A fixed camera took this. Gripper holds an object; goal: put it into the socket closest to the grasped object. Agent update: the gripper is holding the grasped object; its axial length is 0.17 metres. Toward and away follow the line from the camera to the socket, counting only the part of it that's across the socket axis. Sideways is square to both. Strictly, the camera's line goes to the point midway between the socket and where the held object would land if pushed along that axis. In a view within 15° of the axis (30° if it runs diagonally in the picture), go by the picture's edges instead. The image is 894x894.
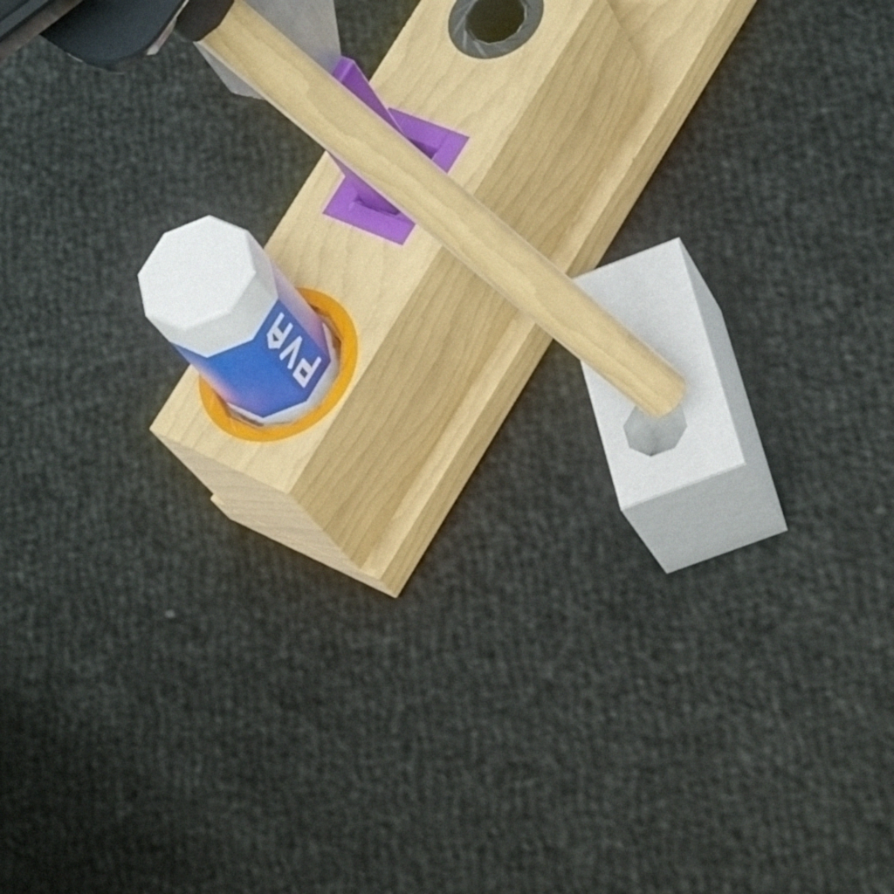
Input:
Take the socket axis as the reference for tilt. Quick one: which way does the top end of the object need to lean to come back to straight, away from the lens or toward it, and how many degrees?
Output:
Toward the lens, 23°
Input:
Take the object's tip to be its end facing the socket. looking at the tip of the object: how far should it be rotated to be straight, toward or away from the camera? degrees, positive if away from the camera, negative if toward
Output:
+23°
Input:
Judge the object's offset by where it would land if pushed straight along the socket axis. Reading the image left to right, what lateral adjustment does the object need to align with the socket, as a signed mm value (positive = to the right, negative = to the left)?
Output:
-5 mm
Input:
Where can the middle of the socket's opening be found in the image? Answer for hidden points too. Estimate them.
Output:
x=655, y=426
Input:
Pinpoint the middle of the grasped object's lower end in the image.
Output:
x=667, y=397
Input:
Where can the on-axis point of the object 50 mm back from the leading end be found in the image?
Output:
x=502, y=258
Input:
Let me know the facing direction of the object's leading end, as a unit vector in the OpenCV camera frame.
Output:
[0.67, 0.52, 0.53]
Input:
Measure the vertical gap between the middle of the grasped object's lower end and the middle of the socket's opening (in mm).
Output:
8 mm
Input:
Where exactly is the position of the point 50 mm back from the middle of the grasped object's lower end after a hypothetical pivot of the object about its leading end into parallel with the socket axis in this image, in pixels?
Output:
x=591, y=278
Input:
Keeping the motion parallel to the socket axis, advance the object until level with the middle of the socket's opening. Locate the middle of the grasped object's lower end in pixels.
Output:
x=679, y=414
